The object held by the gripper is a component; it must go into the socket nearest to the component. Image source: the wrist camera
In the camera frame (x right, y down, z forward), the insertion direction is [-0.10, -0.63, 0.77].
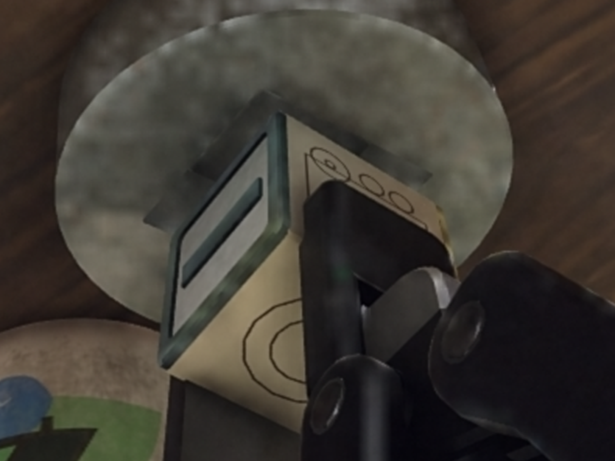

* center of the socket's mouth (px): (287, 198)
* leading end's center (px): (305, 221)
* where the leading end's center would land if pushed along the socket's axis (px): (300, 196)
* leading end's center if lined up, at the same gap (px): (292, 223)
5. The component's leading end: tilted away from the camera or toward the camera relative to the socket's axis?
away
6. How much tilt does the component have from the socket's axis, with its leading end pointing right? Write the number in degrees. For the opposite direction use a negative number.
+4
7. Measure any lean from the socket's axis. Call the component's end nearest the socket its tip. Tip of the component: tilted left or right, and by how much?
Right by 4°
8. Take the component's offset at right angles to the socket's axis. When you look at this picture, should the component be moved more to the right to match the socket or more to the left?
left
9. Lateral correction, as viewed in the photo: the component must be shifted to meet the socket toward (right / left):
Left
